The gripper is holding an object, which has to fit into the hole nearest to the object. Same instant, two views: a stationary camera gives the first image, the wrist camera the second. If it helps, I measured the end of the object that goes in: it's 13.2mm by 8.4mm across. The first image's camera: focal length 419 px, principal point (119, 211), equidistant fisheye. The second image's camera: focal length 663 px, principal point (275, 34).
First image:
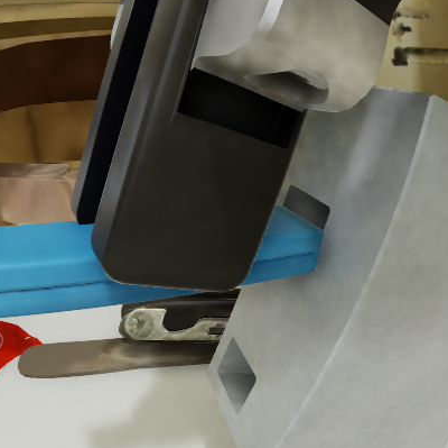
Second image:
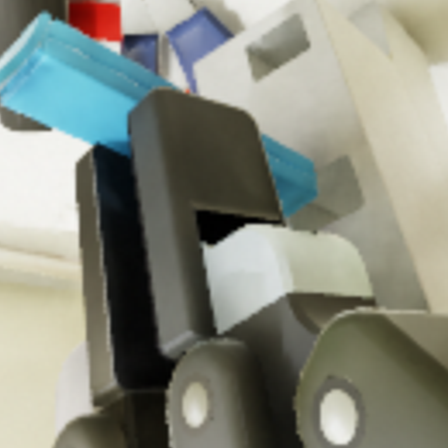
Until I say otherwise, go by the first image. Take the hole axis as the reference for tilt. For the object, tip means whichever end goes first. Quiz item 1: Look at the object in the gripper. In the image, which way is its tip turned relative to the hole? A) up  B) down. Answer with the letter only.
A
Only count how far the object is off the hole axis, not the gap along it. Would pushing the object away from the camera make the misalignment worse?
No
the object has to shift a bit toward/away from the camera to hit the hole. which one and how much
away, 3.9 mm
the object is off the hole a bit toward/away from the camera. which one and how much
toward, 3.9 mm
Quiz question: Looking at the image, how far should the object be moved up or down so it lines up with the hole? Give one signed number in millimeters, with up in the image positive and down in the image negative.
+2.9 mm
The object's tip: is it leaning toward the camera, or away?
away
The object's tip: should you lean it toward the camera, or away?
toward
